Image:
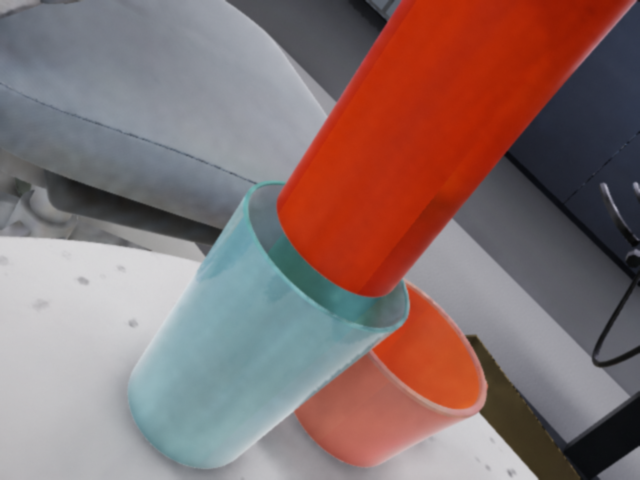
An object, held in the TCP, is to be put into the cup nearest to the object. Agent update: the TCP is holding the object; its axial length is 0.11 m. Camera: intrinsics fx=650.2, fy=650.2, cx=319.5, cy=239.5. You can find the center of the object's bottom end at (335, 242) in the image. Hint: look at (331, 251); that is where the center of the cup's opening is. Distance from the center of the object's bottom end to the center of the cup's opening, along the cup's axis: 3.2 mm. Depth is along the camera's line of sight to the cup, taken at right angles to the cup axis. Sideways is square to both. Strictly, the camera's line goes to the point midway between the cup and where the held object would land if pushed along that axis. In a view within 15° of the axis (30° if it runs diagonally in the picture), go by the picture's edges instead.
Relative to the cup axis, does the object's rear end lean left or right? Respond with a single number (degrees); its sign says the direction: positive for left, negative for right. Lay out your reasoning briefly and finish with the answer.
Bottom at (335, 242)
50 mm back along its center line: (487, 70)
If it were straight, that would be at (486, 68)
The difference has a component of 1.5 px right
At about 5.13 px/mm, that's 1.5 / 5.13 = 0.3 mm
Its rear end leans asin(0.3 / 50) = 0° that way
Answer: 0
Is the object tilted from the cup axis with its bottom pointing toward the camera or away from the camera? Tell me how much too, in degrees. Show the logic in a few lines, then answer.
Bottom at (335, 242)
50 mm back along its center line: (487, 70)
If it were straight, that would be at (486, 68)
The difference has a component of 0.4 px toward the camera
At about 0.6 px/mm, that's 0.4 / 0.6 = 0.7 mm
Its rear end leans asin(0.7 / 50) = 1° that way, so its bottom points away from the camera
Answer: Away, 1°
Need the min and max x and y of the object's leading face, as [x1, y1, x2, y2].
[273, 189, 392, 300]
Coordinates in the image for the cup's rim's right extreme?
(405, 316)
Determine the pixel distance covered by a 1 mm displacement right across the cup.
4.3
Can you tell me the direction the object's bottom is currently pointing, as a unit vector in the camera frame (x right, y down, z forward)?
[-0.58, 0.67, 0.46]
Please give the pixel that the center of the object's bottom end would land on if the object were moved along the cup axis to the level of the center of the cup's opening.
(326, 251)
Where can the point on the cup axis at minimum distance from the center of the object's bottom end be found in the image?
(339, 241)
